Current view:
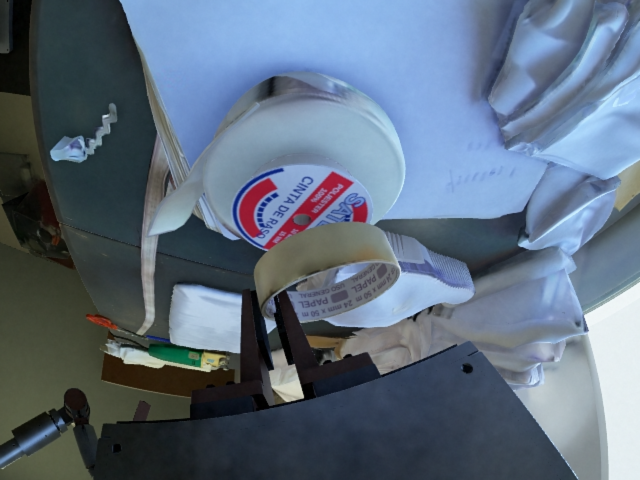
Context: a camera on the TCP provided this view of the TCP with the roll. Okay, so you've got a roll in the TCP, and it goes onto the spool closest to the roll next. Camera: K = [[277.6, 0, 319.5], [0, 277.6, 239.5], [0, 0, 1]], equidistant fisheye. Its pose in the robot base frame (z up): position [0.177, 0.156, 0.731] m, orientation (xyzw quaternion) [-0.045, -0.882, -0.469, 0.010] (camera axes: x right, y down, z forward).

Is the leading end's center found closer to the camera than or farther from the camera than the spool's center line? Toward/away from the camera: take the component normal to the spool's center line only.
Farther
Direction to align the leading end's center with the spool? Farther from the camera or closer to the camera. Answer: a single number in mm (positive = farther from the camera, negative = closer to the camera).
-19
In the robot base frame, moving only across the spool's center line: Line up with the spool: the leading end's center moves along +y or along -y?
-y
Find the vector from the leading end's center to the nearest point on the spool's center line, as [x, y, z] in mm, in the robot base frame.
[8.7, -19.3, 0.0]
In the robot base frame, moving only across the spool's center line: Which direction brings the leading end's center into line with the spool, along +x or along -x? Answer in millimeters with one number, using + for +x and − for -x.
+9
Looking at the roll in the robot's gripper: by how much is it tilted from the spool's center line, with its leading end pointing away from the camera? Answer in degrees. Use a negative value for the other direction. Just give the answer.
-3
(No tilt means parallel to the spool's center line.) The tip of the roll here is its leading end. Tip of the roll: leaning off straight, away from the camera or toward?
Toward
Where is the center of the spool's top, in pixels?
[302, 220]
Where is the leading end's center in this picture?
[322, 263]
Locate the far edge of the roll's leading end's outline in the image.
[321, 289]
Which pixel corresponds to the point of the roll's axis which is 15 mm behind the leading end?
[329, 286]
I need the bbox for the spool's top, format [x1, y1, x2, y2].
[230, 164, 373, 257]
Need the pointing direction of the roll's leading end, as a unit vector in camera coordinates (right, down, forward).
[-0.27, -0.82, 0.51]
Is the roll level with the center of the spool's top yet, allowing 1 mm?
No
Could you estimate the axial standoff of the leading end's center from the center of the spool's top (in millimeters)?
18
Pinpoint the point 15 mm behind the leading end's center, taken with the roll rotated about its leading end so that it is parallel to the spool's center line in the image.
[324, 287]
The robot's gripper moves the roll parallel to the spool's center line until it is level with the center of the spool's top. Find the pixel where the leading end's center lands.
[320, 238]
